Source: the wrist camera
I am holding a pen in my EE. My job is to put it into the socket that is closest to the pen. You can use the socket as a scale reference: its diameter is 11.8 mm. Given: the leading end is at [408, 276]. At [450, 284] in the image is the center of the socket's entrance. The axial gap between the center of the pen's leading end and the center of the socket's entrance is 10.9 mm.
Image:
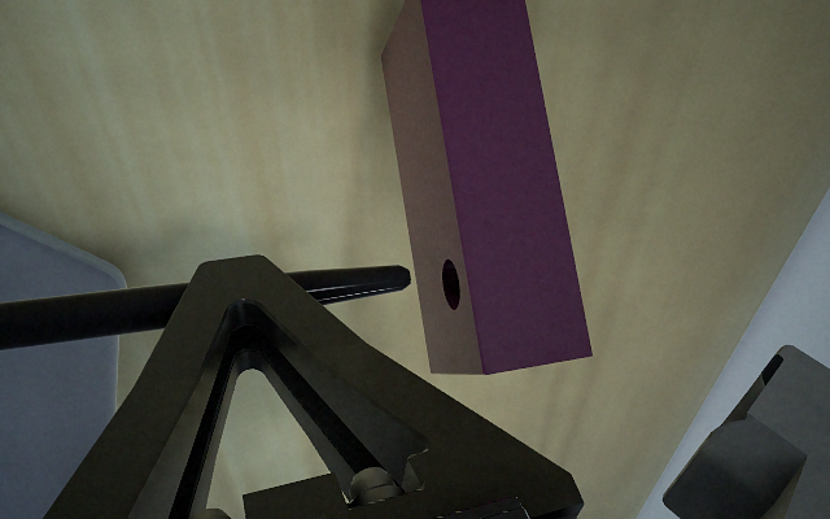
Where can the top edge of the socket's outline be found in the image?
[447, 259]

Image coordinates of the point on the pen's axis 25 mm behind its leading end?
[295, 290]

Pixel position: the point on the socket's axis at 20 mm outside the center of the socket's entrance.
[367, 295]

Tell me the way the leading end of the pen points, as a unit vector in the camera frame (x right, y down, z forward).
[0.96, -0.11, 0.27]

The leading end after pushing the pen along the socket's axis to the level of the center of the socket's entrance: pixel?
[454, 270]

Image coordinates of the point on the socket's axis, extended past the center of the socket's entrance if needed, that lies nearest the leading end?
[405, 290]

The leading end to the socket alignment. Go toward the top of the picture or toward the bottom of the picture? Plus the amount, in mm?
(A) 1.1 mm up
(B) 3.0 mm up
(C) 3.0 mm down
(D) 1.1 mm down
C

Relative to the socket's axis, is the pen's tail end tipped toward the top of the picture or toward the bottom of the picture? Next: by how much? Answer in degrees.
0°

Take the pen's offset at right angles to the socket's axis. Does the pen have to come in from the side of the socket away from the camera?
No

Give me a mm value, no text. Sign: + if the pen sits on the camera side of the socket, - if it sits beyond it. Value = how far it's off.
4.1
